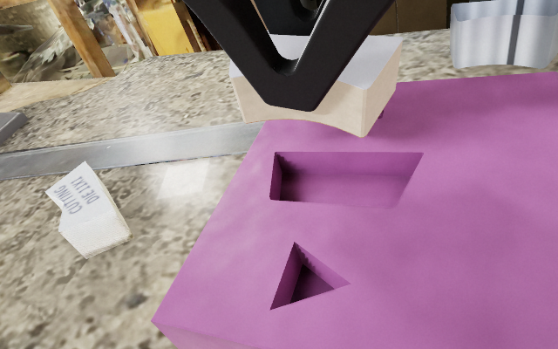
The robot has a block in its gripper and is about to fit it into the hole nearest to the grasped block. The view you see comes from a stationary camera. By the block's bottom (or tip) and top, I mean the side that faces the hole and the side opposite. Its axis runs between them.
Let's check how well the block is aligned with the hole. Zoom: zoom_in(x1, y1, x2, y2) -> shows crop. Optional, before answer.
zoom_in(150, 39, 460, 349)
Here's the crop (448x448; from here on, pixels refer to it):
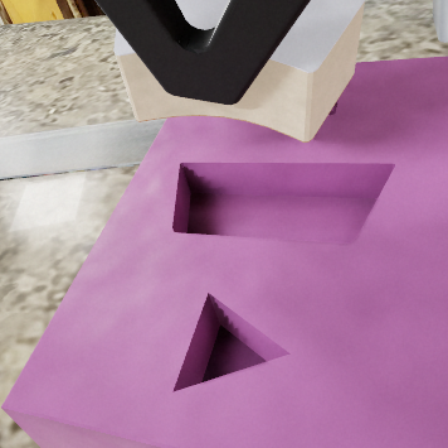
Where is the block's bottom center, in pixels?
[230, 95]
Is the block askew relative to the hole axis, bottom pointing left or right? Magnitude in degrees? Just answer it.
left, 6°
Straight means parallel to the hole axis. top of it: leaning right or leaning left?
right
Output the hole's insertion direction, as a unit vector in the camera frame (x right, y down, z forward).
[0.26, 0.73, 0.63]
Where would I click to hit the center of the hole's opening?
[268, 197]
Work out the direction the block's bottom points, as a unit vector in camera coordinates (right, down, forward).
[0.14, 0.57, 0.81]
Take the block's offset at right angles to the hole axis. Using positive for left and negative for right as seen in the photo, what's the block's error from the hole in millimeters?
+2.9 mm
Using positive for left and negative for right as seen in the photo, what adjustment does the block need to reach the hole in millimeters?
-2.9 mm
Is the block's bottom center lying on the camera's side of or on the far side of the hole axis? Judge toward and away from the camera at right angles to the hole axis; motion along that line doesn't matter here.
far side
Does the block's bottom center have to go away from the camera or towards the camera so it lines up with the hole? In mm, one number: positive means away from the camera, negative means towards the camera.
-9.2
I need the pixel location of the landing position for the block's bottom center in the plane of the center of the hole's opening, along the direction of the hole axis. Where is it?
[249, 175]
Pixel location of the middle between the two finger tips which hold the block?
[215, 64]
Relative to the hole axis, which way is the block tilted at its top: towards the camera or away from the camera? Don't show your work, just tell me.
towards
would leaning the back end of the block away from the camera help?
yes
